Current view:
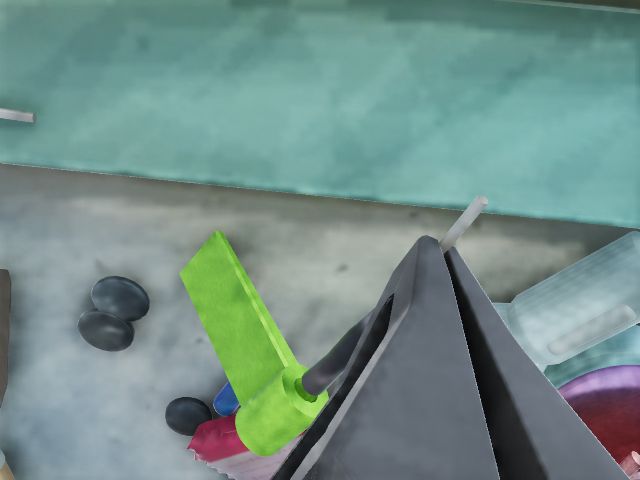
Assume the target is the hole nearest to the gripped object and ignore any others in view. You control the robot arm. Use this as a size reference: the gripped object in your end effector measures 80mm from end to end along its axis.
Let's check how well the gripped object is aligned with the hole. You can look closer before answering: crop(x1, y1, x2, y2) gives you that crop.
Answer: crop(210, 300, 360, 450)
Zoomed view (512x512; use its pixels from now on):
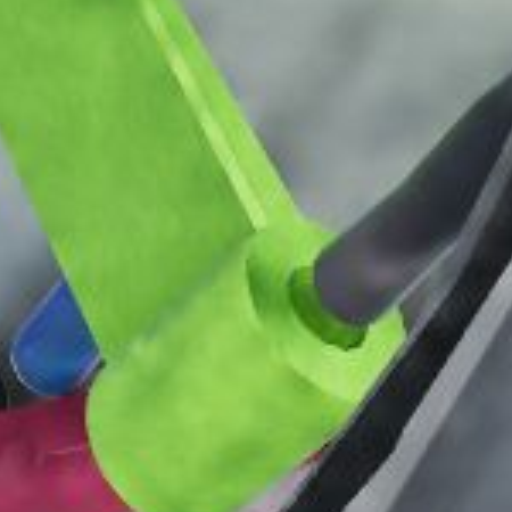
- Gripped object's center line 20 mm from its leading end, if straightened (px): (509, 151)
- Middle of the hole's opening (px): (327, 306)
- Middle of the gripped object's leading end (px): (351, 283)
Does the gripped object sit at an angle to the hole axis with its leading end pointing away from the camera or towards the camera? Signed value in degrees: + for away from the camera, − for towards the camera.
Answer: +15.3
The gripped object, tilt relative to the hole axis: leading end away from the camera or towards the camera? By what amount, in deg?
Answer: Away, 15.3 degrees
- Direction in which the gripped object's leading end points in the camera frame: [-0.49, 0.56, 0.67]
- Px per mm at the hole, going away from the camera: 7.0
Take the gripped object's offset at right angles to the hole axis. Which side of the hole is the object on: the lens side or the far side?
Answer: the lens side
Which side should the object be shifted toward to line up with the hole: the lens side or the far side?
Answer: the far side
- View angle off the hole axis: 52.1 degrees
